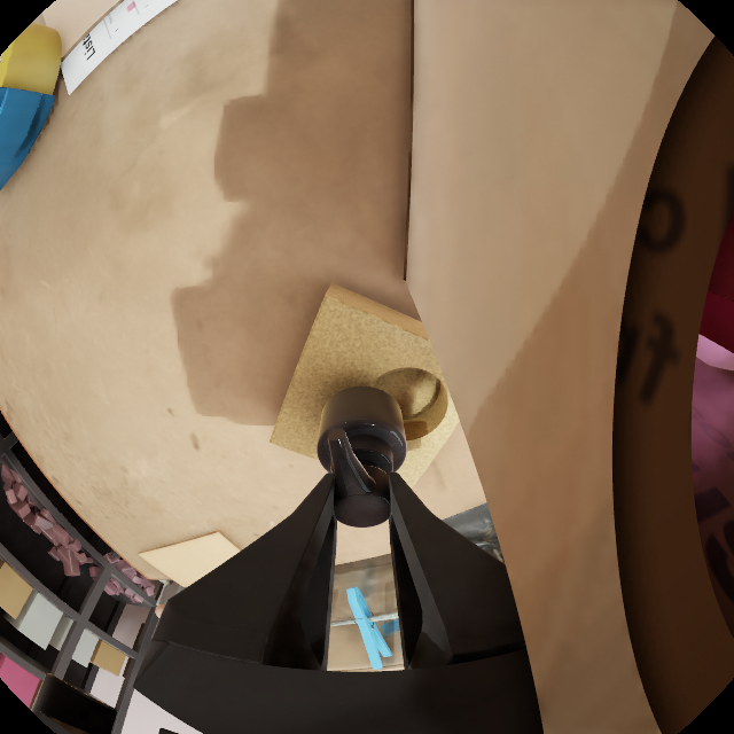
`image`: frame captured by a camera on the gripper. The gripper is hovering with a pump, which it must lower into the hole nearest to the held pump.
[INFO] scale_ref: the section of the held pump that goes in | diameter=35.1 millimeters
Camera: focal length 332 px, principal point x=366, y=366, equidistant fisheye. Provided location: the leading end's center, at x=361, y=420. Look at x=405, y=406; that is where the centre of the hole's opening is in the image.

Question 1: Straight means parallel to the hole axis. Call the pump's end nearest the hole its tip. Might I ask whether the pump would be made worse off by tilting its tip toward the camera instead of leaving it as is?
Yes
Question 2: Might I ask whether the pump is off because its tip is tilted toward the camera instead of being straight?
Yes
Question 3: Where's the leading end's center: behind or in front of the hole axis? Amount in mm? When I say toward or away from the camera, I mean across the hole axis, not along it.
Behind, 1 mm
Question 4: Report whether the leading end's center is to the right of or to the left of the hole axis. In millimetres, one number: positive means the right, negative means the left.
-20
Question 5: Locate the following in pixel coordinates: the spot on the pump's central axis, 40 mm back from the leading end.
x=362, y=491
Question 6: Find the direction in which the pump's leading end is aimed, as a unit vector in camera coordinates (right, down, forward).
[-0.02, -0.49, 0.87]
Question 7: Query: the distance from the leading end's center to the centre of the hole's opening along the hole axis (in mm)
6 mm
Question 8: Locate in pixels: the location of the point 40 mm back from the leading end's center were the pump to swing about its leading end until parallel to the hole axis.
x=360, y=485
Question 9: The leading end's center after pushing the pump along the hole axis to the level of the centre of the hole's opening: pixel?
x=361, y=412
